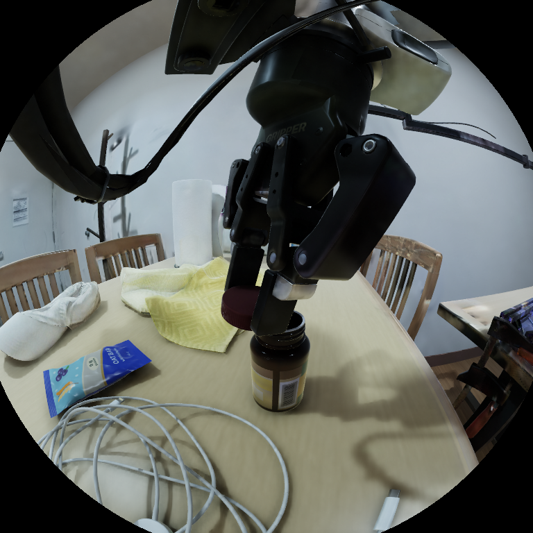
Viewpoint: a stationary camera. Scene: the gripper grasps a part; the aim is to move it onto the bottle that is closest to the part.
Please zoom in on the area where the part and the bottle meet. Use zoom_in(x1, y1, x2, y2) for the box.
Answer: zoom_in(140, 210, 350, 420)
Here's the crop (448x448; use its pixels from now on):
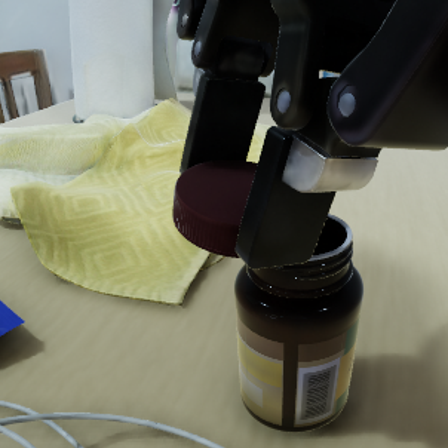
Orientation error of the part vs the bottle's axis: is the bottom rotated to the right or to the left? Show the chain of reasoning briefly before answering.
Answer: Bottom at [238, 217]
10 mm back along its center line: [241, 190]
If it were straight, that would be at [237, 188]
The difference has a component of 4.4 px to the right
At about 3.29 px/mm, that's 4.4 / 3.29 = 1.3 mm
Its rear end leans asin(1.3 / 10) = 7° that way, so its bottom points to the left
Answer: left
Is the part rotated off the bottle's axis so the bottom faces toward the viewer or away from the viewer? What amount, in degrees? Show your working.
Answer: Bottom at [238, 217]
10 mm back along its center line: [241, 190]
If it were straight, that would be at [237, 188]
The difference has a component of 1.3 px toward the viewer
At about 1.32 px/mm, that's 1.3 / 1.32 = 1.0 mm
Its rear end leans asin(1.0 / 10) = 6° that way, so its bottom points away from the viewer
Answer: away, 6°
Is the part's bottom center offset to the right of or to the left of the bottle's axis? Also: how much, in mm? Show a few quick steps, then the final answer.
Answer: Bottom at [238, 217], bottle at [300, 231]
Gap along the axis ≈ 9.5 mm
Pushed straight on, it lands at [239, 243]
Its miss has a component of 61.5 px to the left
Scale that way ≈ 3.04 px/mm
Offset = 61.5 / 3.04 = 20.2 mm
Answer: left, 20.2 mm
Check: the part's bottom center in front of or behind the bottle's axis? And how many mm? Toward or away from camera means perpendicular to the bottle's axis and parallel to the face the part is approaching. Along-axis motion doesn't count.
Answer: in front, 8.3 mm
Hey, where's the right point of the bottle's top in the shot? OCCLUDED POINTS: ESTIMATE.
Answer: [352, 230]
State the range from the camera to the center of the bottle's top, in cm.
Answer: 14.6 cm
